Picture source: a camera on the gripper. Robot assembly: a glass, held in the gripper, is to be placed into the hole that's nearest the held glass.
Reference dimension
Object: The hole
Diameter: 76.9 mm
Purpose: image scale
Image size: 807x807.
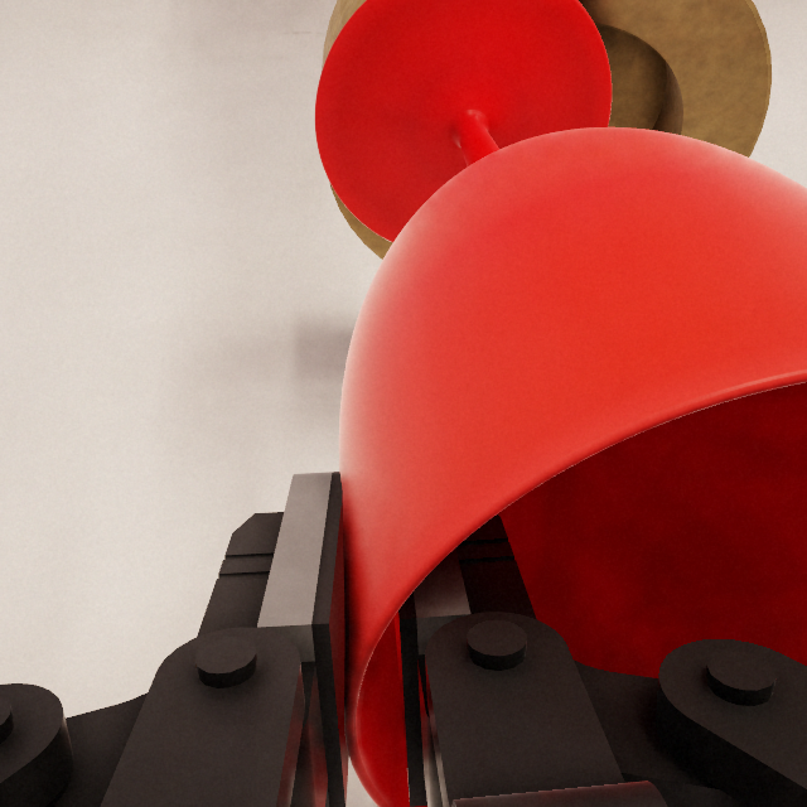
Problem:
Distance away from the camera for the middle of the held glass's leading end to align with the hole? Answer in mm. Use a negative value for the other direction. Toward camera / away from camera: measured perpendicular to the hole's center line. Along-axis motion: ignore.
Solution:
26.4
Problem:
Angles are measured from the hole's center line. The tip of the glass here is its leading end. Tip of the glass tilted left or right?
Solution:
Left
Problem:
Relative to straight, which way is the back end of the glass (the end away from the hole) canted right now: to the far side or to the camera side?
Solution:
Camera side
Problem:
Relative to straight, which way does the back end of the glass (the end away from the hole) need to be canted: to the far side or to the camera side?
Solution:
Far side
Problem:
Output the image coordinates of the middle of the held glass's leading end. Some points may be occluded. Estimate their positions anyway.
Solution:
[463, 118]
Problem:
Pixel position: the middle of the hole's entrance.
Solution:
[544, 149]
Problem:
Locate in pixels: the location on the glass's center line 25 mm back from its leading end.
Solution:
[483, 157]
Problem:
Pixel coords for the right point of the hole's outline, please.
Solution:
[683, 110]
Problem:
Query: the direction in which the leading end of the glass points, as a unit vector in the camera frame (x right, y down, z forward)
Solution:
[-0.12, -0.61, 0.78]
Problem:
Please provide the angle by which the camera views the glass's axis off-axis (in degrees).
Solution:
23
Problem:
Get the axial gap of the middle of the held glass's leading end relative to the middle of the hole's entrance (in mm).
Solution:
11.6
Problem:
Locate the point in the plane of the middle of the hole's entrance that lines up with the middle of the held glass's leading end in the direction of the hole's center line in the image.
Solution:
[458, 91]
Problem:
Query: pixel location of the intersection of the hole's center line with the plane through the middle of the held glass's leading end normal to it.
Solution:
[552, 176]
